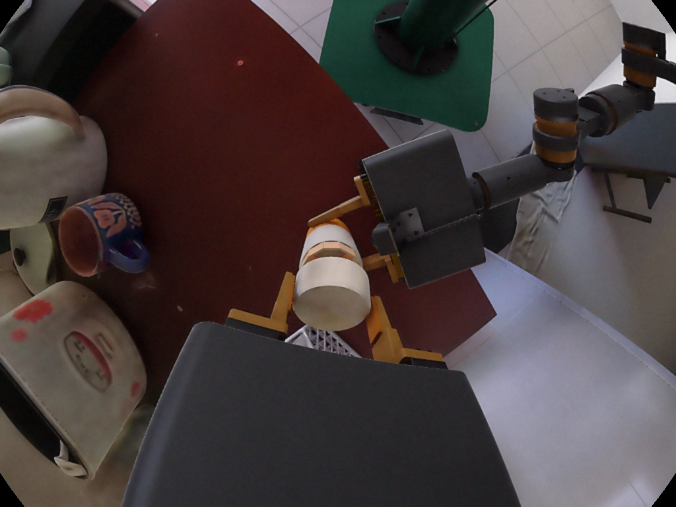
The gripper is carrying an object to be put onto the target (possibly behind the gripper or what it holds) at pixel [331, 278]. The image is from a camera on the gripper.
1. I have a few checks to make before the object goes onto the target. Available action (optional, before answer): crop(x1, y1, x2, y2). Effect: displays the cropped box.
crop(280, 220, 420, 360)
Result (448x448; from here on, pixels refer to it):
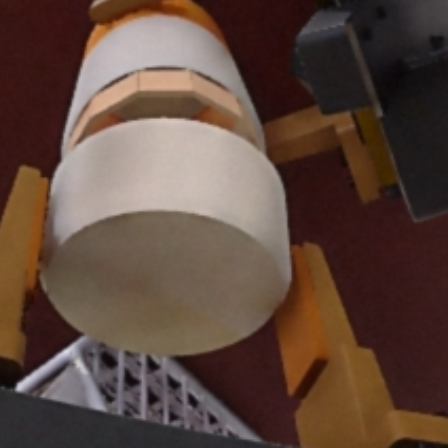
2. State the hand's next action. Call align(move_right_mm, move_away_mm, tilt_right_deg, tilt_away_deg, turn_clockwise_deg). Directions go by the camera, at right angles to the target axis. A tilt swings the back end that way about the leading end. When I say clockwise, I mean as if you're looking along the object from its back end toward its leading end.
align(0.0, 0.0, 5, -23, 0)
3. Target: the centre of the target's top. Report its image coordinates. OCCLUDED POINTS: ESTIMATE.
x=166, y=187
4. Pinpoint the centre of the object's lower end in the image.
x=167, y=206
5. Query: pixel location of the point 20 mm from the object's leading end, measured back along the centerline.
x=164, y=278
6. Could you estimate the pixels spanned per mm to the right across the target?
4.4
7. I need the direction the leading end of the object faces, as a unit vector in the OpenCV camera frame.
[0.02, -0.65, 0.76]
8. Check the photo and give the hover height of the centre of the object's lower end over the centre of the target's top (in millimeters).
11.0 mm
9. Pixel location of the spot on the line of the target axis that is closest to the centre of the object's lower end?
x=167, y=206
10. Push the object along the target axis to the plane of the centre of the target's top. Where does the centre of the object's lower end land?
x=165, y=187
